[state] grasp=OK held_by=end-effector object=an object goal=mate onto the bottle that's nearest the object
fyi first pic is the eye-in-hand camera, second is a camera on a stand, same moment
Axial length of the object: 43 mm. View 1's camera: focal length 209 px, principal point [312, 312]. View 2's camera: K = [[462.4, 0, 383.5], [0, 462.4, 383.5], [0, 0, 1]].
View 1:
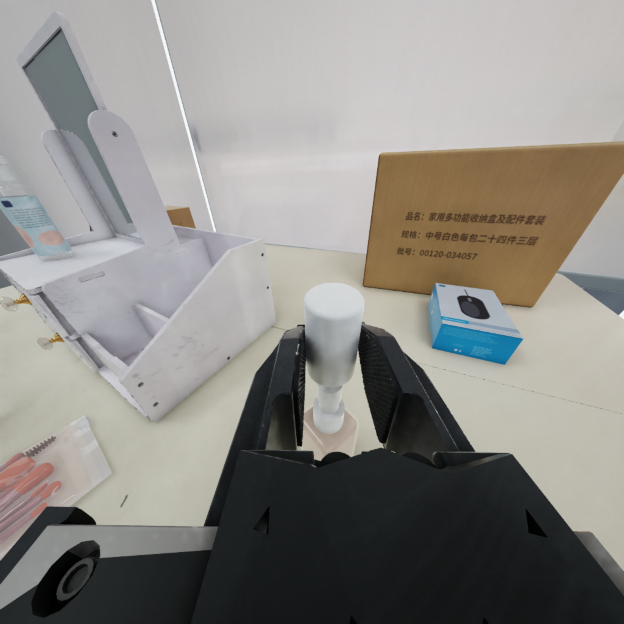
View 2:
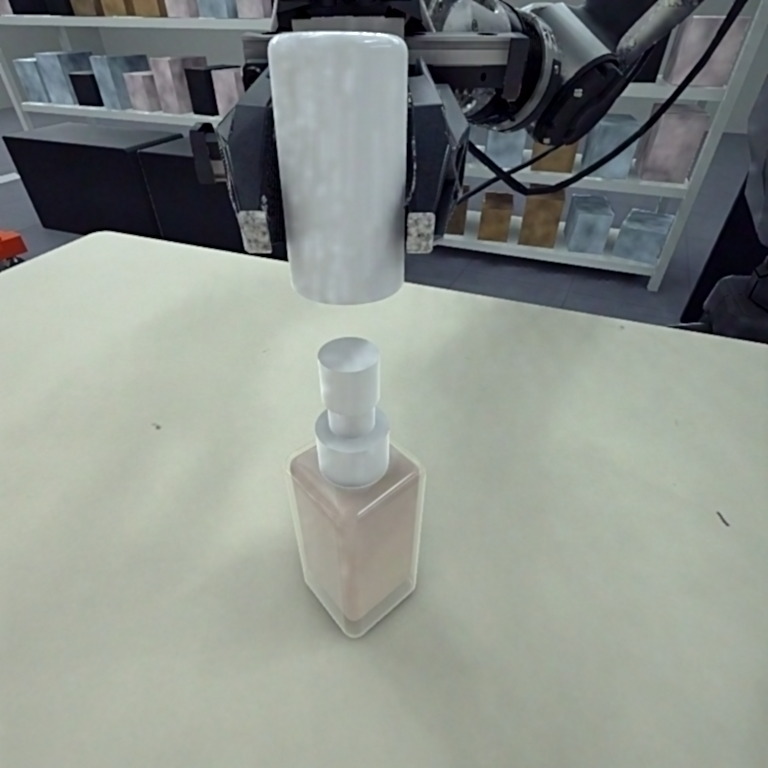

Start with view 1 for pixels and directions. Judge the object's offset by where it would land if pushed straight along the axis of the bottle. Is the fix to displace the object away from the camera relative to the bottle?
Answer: Yes
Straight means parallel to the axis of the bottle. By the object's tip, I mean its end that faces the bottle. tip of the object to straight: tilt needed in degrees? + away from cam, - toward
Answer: -4°
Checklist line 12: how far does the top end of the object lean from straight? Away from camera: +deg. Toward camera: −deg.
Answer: -4°
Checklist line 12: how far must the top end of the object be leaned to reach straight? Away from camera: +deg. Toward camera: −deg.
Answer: 4°
